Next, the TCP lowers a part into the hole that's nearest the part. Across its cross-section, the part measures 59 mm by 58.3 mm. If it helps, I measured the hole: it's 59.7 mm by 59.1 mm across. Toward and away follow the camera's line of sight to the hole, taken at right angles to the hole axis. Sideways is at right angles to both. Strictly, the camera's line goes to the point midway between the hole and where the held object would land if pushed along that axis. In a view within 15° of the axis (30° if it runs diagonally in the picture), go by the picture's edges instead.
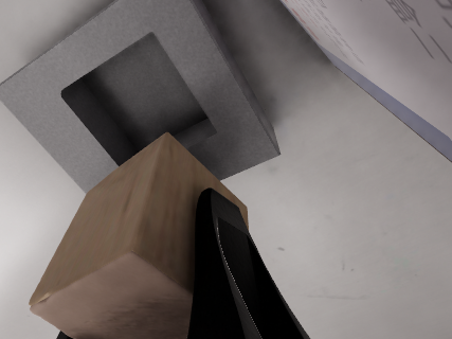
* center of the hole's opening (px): x=138, y=112
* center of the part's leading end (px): x=166, y=198
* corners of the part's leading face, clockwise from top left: x=85, y=190, x=167, y=130, x=248, y=206, x=165, y=249
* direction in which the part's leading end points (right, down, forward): [0.08, -0.53, 0.85]
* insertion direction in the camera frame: [0.09, -0.45, 0.89]
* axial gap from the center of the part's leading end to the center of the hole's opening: 19 mm
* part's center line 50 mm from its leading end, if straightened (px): x=141, y=290
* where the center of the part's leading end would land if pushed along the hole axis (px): x=172, y=175

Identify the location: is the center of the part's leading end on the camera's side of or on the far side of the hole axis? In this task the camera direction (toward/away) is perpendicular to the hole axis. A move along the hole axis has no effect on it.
far side

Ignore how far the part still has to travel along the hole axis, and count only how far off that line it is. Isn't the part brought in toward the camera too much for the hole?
No

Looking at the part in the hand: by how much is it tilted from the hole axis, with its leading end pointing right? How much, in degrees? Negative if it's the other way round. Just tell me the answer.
-2.5

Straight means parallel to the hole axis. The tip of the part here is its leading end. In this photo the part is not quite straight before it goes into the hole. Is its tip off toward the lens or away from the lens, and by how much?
Toward the lens, 4.5°

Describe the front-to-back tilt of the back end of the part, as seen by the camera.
Leaning away from the camera

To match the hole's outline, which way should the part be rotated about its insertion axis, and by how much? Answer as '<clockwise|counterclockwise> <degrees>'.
clockwise 9.3

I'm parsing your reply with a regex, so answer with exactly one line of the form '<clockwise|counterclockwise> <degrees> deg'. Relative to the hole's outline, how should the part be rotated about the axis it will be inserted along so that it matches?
clockwise 9.3 deg
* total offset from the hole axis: 41 mm
